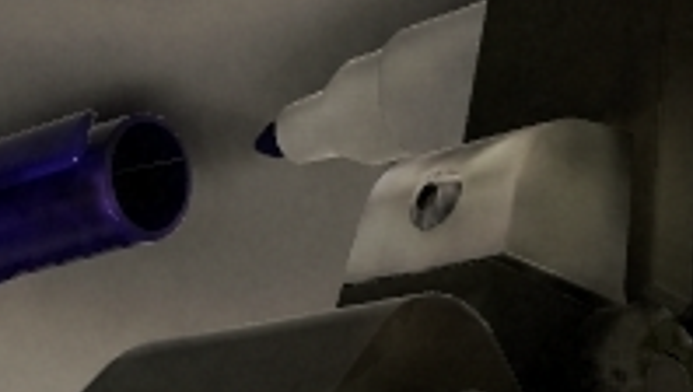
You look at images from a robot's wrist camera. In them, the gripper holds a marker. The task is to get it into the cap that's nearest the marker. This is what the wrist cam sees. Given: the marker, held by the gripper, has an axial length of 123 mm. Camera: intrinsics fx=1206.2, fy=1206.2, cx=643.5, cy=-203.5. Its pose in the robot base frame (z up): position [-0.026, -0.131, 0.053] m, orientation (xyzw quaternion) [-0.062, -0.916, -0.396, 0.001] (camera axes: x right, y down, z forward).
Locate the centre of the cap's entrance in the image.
(150, 175)
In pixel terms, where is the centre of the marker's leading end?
(257, 146)
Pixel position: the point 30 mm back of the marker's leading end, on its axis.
(435, 89)
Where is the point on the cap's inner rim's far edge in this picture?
(185, 165)
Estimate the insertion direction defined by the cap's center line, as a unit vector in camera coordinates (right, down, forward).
[-0.92, 0.30, 0.25]
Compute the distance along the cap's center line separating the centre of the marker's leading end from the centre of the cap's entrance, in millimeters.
12.5 mm
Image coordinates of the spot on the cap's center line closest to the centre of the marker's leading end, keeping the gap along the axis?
(235, 152)
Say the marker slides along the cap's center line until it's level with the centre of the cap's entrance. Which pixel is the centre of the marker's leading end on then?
(175, 168)
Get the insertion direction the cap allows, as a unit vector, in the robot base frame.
[0.96, 0.28, 0.00]
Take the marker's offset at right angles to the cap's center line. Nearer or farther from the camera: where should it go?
nearer
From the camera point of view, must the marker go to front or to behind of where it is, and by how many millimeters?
To front, 4.6 mm
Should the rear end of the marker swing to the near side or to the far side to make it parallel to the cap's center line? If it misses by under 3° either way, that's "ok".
far side
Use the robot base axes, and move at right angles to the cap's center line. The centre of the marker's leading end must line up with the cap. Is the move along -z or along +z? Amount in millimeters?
+z, 2.5 mm
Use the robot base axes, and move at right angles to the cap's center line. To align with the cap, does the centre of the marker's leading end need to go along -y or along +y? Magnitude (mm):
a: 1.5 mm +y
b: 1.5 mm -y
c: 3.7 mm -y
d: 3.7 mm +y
c
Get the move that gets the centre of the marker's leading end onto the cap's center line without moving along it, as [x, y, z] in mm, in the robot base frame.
[1.1, -3.7, 2.5]
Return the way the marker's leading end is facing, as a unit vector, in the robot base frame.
[0.87, 0.48, -0.11]
